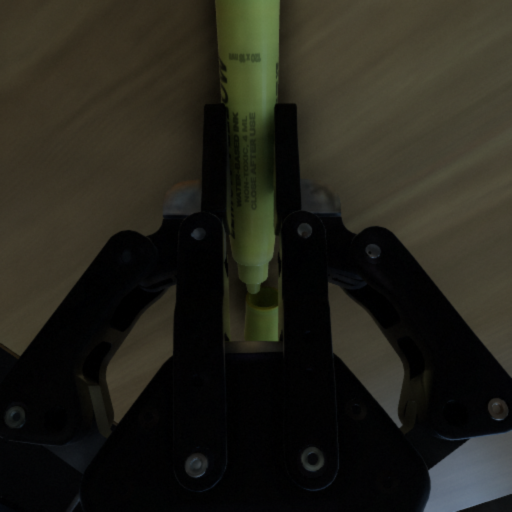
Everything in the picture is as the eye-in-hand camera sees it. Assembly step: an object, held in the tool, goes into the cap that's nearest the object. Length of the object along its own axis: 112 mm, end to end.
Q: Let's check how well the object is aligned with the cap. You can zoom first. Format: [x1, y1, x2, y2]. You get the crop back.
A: [190, 240, 290, 340]
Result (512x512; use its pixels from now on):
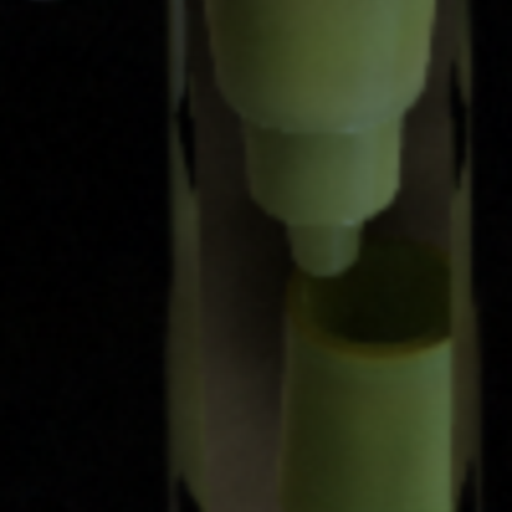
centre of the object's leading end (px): (325, 275)
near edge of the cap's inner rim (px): (383, 344)
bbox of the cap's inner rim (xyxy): [302, 244, 459, 344]
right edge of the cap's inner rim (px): (459, 290)
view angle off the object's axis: 52.0 degrees
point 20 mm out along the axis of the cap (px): (377, 89)
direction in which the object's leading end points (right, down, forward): [0.01, 0.84, 0.55]
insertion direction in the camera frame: [0.02, 0.83, 0.56]
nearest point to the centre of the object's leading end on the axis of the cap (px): (380, 272)
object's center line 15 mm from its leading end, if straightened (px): (320, 123)
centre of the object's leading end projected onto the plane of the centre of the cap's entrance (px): (326, 295)

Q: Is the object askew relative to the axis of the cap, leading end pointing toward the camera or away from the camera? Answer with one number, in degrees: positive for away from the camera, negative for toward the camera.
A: -0.7
